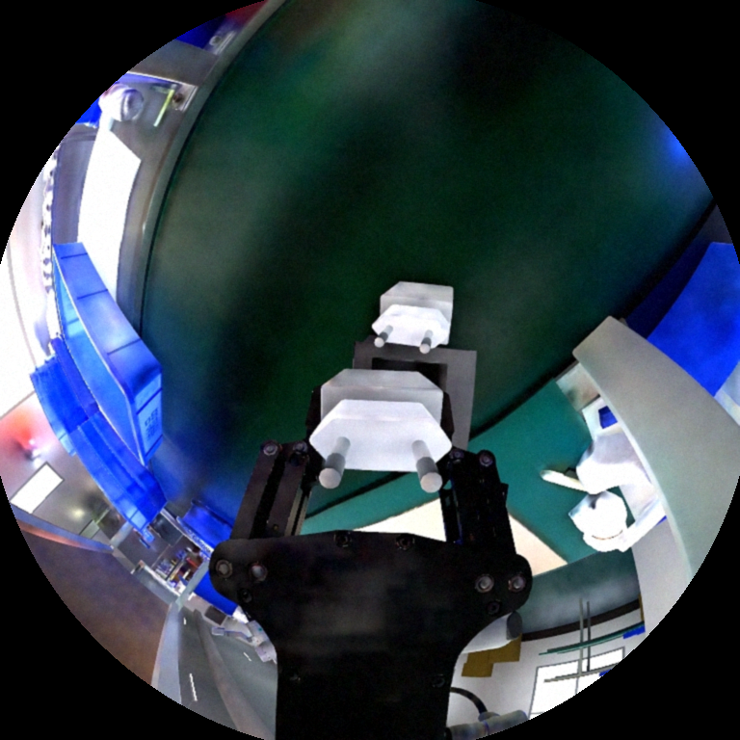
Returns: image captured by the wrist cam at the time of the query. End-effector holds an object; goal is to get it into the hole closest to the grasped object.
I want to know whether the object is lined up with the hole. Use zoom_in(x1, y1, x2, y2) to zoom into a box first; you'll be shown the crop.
zoom_in(190, 290, 450, 550)
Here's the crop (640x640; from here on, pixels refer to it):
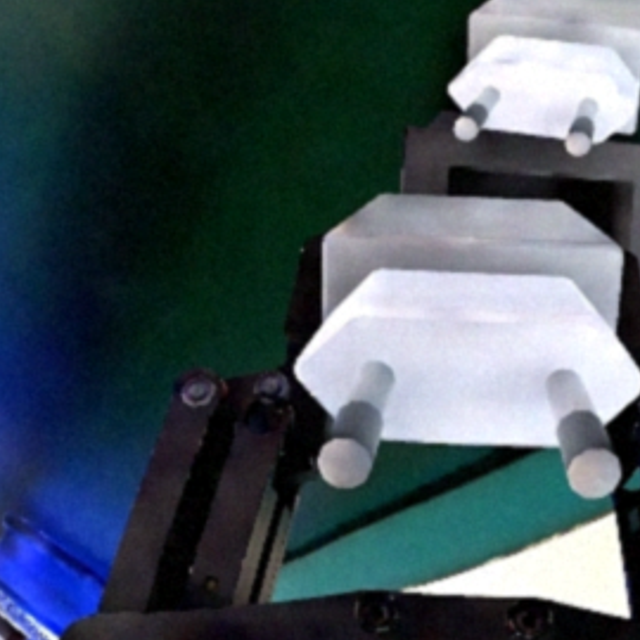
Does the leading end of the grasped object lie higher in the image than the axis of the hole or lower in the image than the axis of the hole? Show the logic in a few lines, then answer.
Leading end at (469, 254), hole at (538, 232)
Gap along the axis ≈ 7.4 mm
Pushed straight in, it lands at (468, 250)
Its miss has a component of 17.9 px toward the bottom of the picture
Scale that way ≈ 4.81 px/mm
Offset = 17.9 / 4.81 = 3.7 mm
=> Lower
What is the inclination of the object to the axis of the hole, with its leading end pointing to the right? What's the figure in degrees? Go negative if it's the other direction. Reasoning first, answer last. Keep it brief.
Leading end at (469, 254)
50 mm back along its center line: (469, 332)
If it were straight, that would be at (481, 298)
The difference has a component of 11.0 px to the left
At about 8.32 px/mm, that's 11.0 / 8.32 = 1.3 mm
Its back end leans asin(1.3 / 50) = 1° that way, so its leading end points to the right
=> +1
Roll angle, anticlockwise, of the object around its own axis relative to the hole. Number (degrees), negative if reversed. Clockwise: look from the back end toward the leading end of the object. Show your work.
Across its leading end, its midline runs from (375, 250) to (562, 258)
Matched to the hole, that would run from (375, 247) to (562, 260)
So it's rolled about 2° anticlockwise
=> +2
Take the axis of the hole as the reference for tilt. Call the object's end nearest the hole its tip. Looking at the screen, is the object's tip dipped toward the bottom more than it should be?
No
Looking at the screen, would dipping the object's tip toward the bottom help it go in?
Yes
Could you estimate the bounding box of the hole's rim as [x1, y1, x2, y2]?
[438, 164, 634, 298]
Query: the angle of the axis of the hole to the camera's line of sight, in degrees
9 degrees
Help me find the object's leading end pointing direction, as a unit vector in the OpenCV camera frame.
[0.04, -0.10, 0.99]
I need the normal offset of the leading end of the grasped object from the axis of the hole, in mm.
15.1 mm
